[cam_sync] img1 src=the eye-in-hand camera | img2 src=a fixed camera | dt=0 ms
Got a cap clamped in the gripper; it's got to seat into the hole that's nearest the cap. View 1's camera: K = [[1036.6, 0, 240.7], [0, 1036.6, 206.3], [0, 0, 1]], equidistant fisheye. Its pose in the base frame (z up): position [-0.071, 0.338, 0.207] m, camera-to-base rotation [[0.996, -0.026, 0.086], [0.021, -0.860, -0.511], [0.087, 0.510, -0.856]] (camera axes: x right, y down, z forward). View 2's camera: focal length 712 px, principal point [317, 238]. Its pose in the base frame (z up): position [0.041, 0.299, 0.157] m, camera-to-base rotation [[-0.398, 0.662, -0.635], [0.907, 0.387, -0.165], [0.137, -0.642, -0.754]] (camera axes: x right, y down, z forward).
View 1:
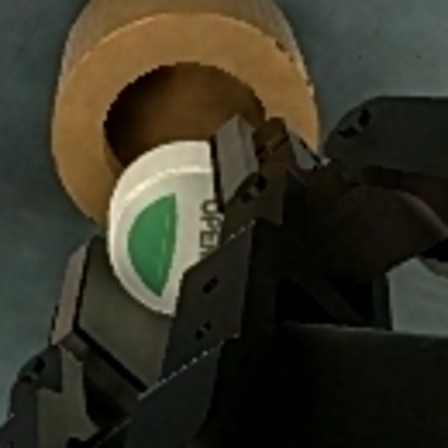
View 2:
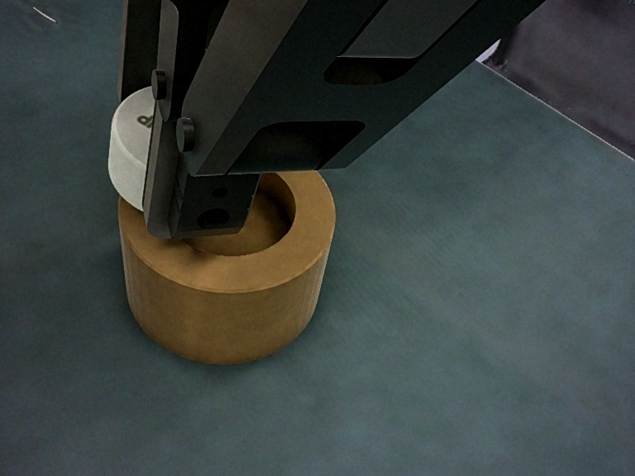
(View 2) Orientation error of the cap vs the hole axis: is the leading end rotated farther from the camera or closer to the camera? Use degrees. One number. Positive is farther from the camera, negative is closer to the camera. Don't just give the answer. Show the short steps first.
Leading end at [175, 169]
10 mm back along its center line: [180, 140]
If it were straight, that would be at [175, 138]
The difference has a component of 1.5 px closer to the camera
At about 2.99 px/mm, that's 1.5 / 2.99 = 0.5 mm
Its rear end leans asin(0.5 / 10) = 3° that way, so its leading end points farther from the camera
=> 3
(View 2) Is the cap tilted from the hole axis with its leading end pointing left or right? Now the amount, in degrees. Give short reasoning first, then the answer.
Leading end at [175, 169]
10 mm back along its center line: [180, 140]
If it were straight, that would be at [175, 138]
The difference has a component of 5.5 px right
At about 4.49 px/mm, that's 5.5 / 4.49 = 1.2 mm
Its rear end leans asin(1.2 / 10) = 7° that way, so its leading end points left
=> left, 7 deg
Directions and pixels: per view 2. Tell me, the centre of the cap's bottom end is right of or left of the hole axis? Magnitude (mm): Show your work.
Leading end at [175, 169], hole at [229, 203]
Gap along the axis ≈ 4.2 mm
Pushed straight in, it lands at [176, 182]
Its miss has a component of 53.7 px left
Scale that way ≈ 4.21 px/mm
Offset = 53.7 / 4.21 = 12.8 mm
=> left, 12.8 mm
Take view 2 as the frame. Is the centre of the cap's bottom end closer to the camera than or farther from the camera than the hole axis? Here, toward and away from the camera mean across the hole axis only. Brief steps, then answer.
View 2: leading end at [175, 169], hole at [229, 203]
View 1: leading end at [189, 216], hole at [186, 140]
Let g be the gap along the axis, d the offset away from view 2's camera, and s the offset to the right in view 2
s ≈ -12.7 mm
In view 2 it looks 7.2 mm out along the axis: 0.68 g + 0.73 d + 0.04 s = 7.2
In view 1 it looks -0.8 mm across the axis (right is positive): -0.91 d - 0.41 s = -0.8
Solving: g = 4.2 mm, d = 6.6 mm
=> farther
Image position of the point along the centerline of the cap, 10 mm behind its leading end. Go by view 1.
[191, 237]
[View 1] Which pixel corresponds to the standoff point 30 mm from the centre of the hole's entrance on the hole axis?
[194, 222]
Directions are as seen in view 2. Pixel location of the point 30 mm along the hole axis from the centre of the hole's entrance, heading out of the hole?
[235, 105]
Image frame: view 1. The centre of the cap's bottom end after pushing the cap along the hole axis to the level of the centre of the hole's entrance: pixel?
[188, 205]
